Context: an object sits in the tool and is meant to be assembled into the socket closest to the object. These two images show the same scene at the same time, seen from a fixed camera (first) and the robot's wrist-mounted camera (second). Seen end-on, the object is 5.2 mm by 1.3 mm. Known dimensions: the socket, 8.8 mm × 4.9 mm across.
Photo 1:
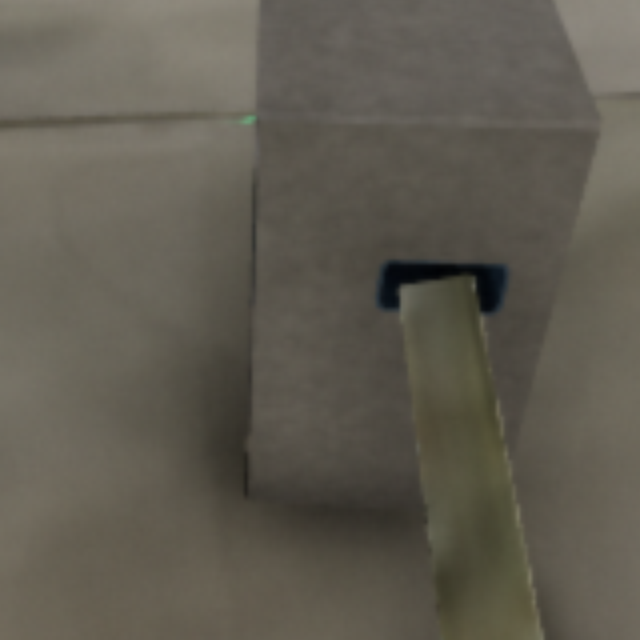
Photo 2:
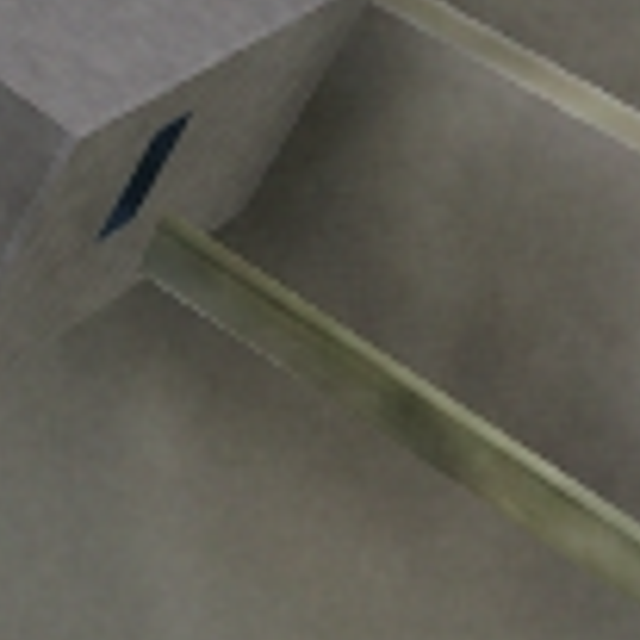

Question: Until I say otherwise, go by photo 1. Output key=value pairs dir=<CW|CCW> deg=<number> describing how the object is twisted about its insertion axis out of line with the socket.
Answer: dir=CCW deg=18

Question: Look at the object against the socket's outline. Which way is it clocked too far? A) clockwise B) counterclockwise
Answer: B

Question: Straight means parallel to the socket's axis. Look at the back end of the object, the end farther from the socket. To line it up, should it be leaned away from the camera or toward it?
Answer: Toward it

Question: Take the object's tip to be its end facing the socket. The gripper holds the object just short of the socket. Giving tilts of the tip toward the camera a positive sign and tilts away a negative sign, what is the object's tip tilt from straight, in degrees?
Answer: +5°

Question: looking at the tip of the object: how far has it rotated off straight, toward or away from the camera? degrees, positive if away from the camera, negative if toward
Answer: -5°

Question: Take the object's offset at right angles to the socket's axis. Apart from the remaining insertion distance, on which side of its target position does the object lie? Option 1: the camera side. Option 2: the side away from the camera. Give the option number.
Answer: 1

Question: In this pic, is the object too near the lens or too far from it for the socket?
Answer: Too near
